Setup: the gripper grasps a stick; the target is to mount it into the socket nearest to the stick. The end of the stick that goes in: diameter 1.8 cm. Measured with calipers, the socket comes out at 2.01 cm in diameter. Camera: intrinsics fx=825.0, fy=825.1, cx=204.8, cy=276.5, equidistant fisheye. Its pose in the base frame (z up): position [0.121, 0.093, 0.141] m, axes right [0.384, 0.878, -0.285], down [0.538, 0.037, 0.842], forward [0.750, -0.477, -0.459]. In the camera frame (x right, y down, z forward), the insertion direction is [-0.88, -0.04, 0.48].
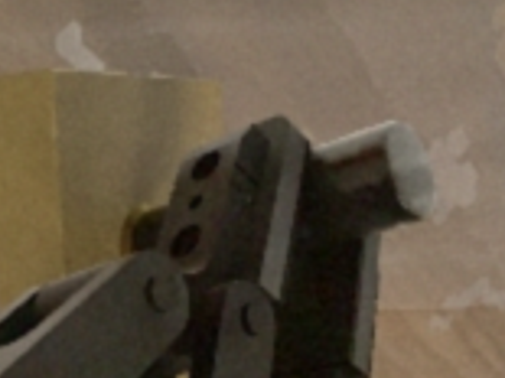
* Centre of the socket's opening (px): (145, 249)
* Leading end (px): (159, 250)
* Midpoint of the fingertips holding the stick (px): (289, 207)
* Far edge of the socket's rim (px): (168, 249)
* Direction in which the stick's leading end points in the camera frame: [-0.74, 0.21, 0.63]
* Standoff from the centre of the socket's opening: 4 mm
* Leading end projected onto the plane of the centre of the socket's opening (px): (144, 249)

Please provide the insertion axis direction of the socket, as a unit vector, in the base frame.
[0.00, -1.00, 0.00]

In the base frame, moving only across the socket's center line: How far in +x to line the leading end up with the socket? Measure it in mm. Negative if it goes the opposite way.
0

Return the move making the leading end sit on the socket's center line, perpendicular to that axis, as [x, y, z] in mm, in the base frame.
[0.2, 0.0, -0.3]

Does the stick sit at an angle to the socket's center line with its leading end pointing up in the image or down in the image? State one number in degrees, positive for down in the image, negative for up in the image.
+14.4

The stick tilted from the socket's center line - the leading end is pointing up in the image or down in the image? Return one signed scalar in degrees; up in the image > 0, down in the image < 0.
-14.4

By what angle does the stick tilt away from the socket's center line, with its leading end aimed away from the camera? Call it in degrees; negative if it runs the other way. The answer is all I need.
+11.9

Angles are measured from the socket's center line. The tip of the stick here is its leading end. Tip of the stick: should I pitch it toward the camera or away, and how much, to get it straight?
Toward, 11.9°
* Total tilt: 18.6°
